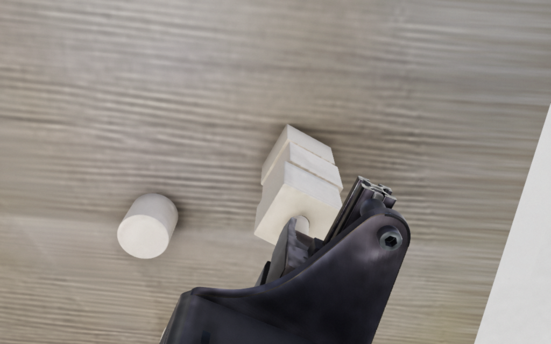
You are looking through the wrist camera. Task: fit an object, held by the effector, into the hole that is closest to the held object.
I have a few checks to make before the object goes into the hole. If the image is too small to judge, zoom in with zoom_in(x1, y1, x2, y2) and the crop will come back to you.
zoom_in(250, 190, 350, 290)
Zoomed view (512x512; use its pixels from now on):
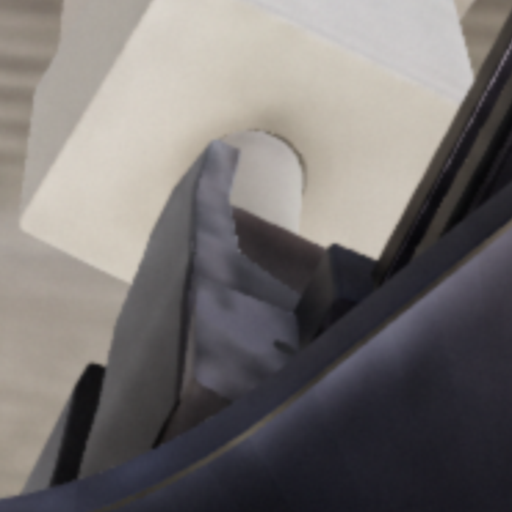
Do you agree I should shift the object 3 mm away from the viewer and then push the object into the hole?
No. Tilt the object's rear end 4° to the right and 6° away from the viewer, pivoting on its leading end. Then make that move, and push it straight in.
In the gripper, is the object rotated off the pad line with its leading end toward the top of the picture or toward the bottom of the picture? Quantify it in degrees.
0°
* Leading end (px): x=251, y=176
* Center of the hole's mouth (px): x=251, y=178
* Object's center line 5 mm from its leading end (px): x=248, y=198
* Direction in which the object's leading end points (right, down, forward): [0.09, -0.28, 0.96]
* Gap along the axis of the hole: 4 mm
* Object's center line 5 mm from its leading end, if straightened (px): x=253, y=204
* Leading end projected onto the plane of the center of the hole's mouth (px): x=250, y=152
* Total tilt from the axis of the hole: 7°
